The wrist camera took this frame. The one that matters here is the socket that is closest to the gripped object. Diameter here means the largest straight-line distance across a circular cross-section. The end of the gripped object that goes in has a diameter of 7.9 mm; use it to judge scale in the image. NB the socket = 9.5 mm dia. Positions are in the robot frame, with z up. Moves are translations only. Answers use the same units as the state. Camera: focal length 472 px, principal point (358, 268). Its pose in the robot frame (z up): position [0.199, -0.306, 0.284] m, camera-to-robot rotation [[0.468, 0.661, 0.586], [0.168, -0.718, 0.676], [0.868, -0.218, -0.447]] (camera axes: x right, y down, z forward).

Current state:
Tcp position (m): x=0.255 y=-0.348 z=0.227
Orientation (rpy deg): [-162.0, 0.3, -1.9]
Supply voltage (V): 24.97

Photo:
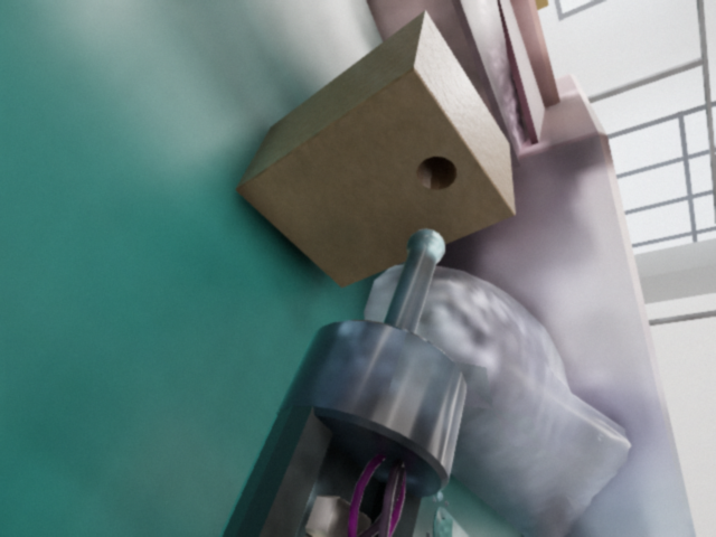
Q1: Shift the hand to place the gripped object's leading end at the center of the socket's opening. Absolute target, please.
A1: x=0.254 y=-0.327 z=0.228
